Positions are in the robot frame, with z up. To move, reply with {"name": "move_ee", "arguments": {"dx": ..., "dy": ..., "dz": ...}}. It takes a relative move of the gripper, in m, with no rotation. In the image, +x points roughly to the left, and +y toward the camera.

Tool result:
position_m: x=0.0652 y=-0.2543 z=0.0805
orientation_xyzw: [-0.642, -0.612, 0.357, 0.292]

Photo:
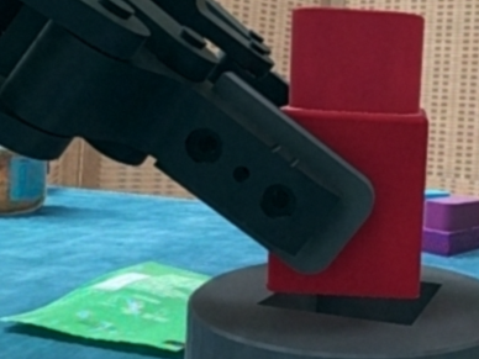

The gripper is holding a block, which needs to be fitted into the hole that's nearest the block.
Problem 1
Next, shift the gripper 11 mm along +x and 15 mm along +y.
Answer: {"name": "move_ee", "arguments": {"dx": 0.0110, "dy": 0.0150, "dz": 0.0000}}
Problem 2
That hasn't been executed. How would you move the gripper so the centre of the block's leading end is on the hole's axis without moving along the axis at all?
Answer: {"name": "move_ee", "arguments": {"dx": -0.0018, "dy": -0.0030, "dz": 0.0000}}
